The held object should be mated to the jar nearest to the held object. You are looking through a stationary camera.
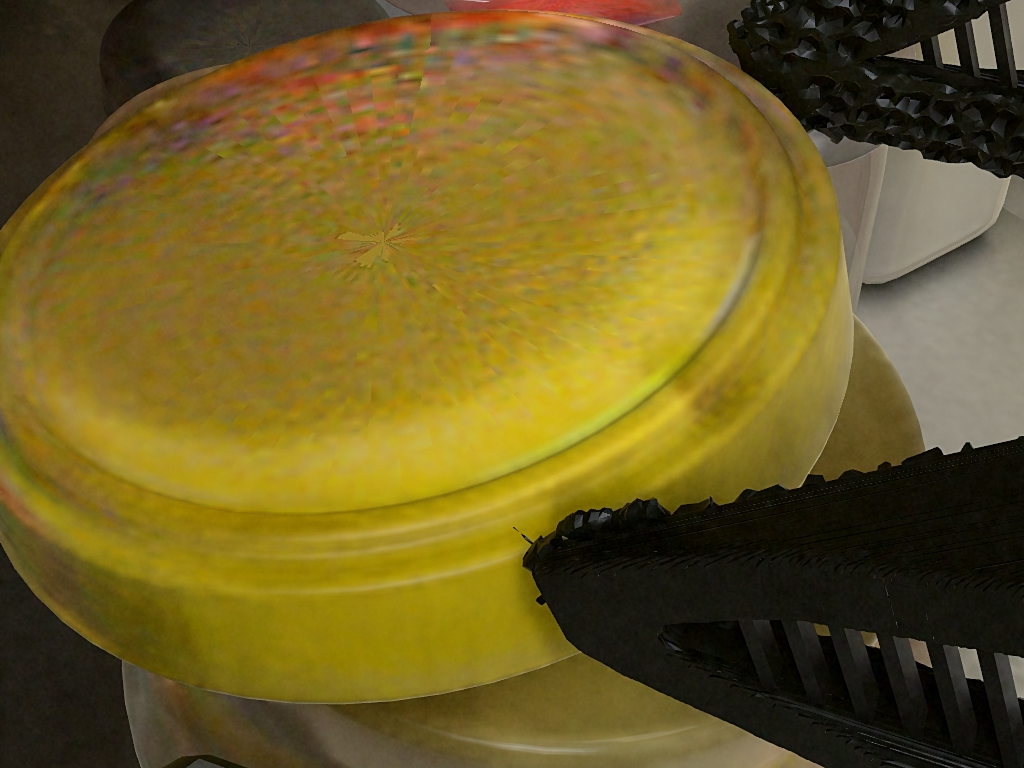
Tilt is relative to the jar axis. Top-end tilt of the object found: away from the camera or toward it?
The top end is tilted 4.4° away from the camera.
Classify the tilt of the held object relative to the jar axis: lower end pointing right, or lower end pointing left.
right
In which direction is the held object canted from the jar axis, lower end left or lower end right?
right
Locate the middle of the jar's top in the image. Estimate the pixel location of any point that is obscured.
(541, 428)
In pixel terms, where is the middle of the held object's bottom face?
(413, 356)
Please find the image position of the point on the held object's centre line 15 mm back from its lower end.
(390, 271)
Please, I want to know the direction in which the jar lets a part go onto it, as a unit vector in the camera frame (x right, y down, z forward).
[-0.03, 0.68, 0.73]
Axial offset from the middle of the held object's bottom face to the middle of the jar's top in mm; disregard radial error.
14.3 mm
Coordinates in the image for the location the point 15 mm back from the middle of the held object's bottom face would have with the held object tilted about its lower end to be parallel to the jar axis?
(411, 276)
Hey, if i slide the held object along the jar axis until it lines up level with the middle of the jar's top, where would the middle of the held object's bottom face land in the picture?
(414, 426)
